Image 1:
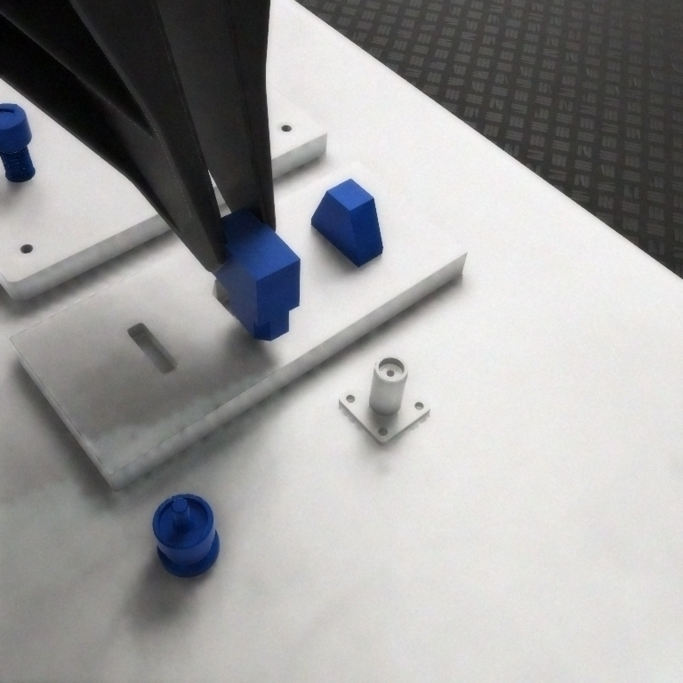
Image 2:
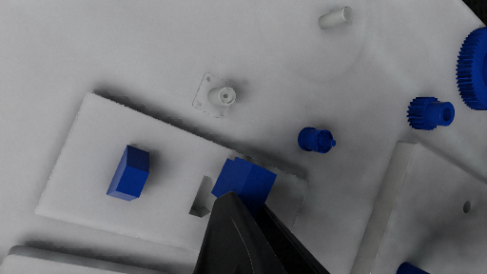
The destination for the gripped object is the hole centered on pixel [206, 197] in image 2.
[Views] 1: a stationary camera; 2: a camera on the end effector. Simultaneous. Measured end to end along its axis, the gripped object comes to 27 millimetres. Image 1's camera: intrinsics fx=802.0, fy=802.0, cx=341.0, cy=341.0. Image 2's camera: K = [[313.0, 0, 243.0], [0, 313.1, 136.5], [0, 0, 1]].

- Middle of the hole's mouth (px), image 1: (240, 298)
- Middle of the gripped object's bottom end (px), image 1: (256, 316)
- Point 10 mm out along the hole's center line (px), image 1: (238, 272)
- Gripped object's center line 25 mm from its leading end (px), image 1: (252, 246)
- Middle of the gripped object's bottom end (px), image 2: (226, 178)
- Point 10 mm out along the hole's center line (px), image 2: (214, 203)
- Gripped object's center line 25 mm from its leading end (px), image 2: (252, 193)
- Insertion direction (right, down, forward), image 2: [-0.43, -0.10, 0.90]
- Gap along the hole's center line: 6.0 mm
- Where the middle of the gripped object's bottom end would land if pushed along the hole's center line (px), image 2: (221, 175)
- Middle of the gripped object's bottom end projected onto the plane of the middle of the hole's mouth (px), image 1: (256, 331)

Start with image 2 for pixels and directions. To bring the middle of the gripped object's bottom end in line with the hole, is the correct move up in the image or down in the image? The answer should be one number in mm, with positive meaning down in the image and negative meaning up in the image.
+9.4

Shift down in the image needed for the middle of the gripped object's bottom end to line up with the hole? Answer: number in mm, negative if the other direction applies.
+9.4

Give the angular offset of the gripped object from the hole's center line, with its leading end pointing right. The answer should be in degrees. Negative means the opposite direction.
0

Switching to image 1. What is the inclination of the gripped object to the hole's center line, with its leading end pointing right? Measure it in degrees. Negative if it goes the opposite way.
0
